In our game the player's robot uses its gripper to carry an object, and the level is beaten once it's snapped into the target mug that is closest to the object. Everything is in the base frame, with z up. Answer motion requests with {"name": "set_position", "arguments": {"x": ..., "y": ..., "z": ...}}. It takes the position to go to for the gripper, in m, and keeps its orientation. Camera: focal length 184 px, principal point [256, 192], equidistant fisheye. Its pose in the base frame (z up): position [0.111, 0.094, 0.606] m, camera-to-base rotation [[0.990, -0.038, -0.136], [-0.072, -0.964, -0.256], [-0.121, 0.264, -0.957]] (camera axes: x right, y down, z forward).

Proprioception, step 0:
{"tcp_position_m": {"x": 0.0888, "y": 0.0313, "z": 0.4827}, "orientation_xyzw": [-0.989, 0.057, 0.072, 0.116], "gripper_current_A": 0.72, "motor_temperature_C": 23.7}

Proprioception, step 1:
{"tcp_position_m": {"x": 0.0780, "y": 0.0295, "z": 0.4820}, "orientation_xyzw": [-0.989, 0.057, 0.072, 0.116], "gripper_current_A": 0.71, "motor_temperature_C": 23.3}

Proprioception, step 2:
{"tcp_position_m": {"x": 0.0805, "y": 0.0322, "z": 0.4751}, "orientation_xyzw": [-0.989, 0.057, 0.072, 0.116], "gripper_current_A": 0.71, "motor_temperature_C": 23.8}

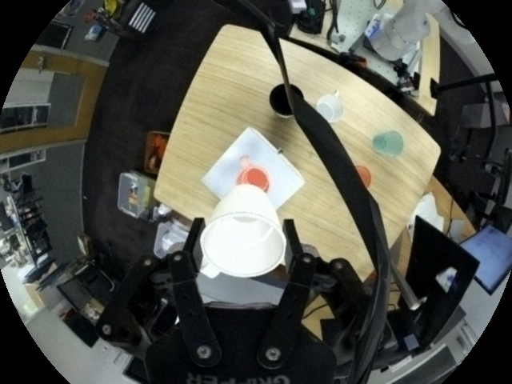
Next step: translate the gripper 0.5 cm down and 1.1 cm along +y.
{"name": "set_position", "arguments": {"x": 0.0805, "y": 0.0432, "z": 0.4701}}
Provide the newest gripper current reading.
0.71 A
